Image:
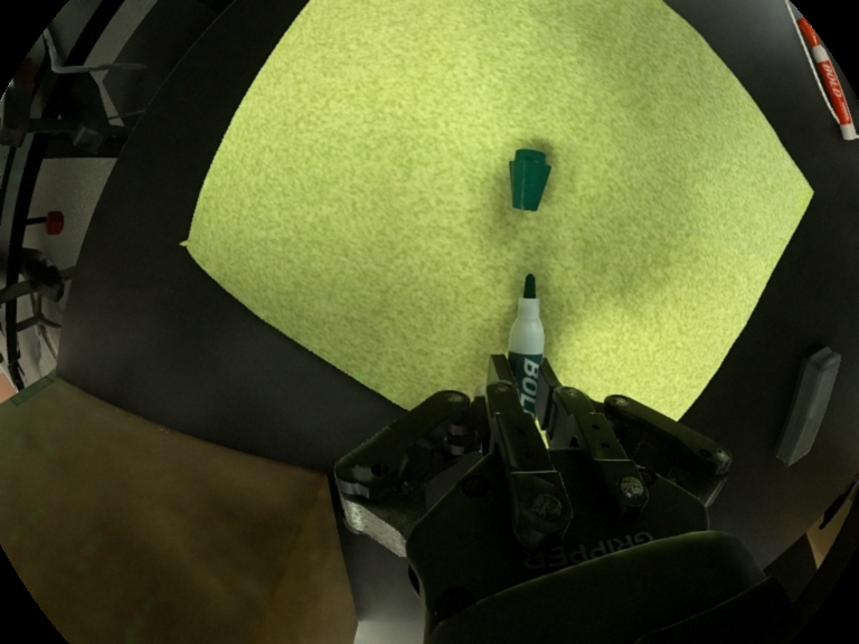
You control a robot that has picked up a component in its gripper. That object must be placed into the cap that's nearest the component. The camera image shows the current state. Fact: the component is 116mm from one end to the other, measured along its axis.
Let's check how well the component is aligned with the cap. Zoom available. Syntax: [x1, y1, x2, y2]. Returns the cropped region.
[470, 170, 640, 340]
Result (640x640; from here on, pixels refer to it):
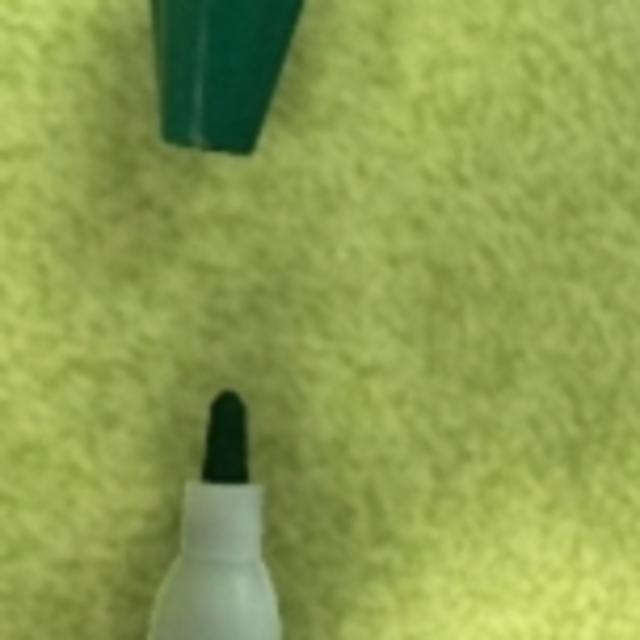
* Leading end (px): [228, 389]
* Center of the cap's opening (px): [206, 148]
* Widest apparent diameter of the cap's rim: 86 px
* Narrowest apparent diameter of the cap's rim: 3 px
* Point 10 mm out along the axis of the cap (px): [196, 224]
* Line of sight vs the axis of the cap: 87.8°
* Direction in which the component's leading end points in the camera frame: [0.03, -0.99, -0.11]
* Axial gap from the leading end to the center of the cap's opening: 29.9 mm
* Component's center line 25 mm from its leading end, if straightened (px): [195, 575]
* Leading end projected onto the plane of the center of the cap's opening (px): [263, 156]
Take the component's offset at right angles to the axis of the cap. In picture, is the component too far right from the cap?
Yes
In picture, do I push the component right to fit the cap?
No
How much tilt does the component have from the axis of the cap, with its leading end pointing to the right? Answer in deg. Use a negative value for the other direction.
-7.2
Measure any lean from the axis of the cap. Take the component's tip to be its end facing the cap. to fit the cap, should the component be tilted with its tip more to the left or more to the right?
right
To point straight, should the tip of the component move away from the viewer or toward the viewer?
toward
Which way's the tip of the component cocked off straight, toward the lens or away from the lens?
Away
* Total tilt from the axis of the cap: 13.2°
